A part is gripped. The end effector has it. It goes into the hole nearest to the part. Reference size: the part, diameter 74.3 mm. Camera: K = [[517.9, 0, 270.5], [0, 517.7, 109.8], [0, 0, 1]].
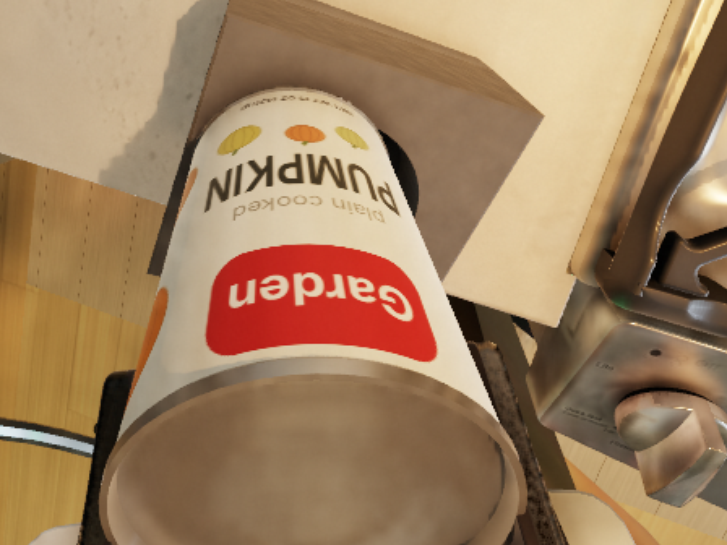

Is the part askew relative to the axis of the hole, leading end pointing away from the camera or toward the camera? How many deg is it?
0°
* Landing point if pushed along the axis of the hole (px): (288, 173)
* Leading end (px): (289, 177)
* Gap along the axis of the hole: 2.9 mm
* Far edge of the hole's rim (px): (329, 276)
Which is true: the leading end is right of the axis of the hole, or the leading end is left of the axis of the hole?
Left
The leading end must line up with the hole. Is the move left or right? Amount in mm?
Right, 11.2 mm
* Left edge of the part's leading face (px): (191, 188)
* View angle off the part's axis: 32°
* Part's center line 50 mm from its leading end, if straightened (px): (296, 271)
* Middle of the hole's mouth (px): (322, 203)
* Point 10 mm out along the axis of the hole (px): (324, 218)
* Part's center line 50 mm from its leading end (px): (295, 270)
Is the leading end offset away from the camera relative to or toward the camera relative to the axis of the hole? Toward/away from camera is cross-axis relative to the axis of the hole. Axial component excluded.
Toward
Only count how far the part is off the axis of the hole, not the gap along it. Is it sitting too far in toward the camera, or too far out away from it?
Too far in toward the camera
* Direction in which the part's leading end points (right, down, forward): [0.00, -0.42, 0.91]
